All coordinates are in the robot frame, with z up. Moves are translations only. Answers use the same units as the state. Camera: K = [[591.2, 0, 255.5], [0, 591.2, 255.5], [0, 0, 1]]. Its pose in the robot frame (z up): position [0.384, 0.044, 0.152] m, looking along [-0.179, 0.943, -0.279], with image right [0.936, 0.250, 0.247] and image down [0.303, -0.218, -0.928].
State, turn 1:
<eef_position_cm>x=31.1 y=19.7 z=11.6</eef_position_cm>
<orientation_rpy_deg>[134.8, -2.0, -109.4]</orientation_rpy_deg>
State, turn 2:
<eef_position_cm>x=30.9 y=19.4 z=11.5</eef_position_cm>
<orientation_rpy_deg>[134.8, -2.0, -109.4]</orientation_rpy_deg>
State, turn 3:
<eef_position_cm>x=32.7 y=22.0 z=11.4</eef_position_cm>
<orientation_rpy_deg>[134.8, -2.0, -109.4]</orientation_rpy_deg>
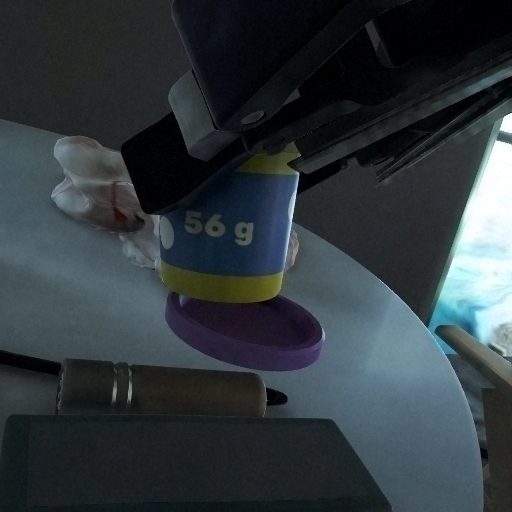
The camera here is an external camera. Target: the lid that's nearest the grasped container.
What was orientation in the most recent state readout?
[134.8, -2.0, -109.4]
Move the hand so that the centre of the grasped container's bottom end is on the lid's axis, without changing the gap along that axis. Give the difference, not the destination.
x=1.1 y=-0.1 z=0.0
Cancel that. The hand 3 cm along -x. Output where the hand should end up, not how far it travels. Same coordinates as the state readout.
x=29.7 y=22.0 z=11.4
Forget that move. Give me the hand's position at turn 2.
x=30.9 y=19.4 z=11.5
